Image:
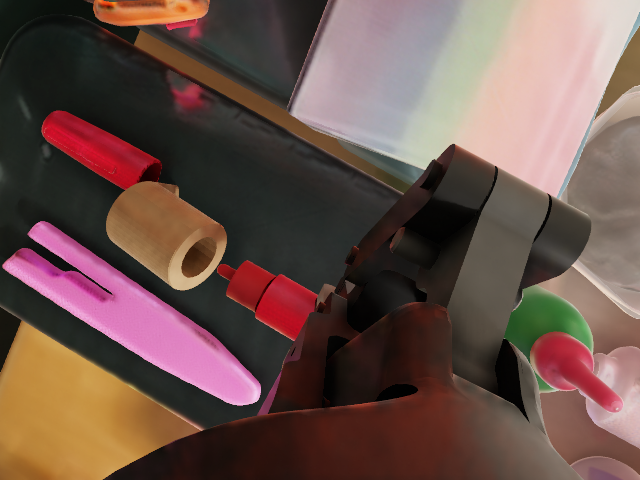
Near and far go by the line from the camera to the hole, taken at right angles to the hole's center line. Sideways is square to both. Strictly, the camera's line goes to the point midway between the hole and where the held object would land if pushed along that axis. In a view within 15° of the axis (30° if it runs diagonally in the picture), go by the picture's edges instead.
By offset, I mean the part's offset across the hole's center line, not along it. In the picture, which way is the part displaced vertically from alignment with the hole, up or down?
Up
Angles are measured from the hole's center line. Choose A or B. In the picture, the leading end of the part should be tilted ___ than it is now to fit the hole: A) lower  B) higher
B
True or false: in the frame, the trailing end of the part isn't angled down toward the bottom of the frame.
True
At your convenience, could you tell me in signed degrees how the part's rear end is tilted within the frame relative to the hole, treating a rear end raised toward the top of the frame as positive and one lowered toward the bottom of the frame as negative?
+5°
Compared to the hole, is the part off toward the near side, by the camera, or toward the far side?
Toward the near side, 4.0 mm.
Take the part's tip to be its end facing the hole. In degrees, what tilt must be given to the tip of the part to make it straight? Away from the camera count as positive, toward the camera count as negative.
+12°
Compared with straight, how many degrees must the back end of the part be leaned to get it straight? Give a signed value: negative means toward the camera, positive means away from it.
-12°
